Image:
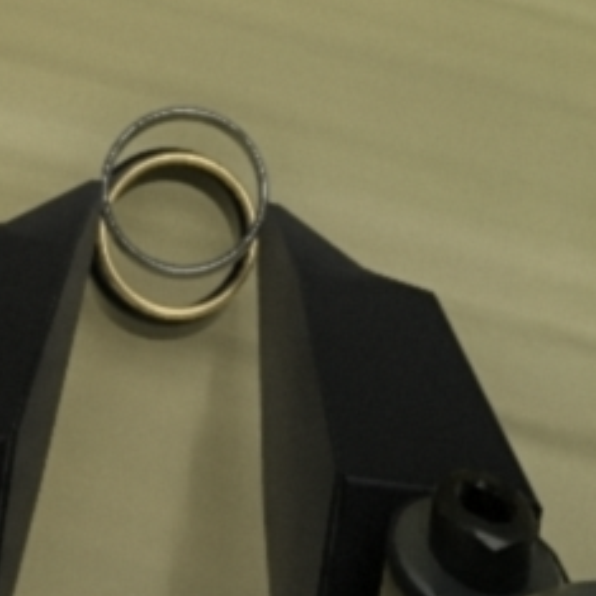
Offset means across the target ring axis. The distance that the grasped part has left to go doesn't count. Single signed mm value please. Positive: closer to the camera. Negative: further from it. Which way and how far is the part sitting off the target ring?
-1.0
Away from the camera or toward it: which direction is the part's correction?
Toward the camera.
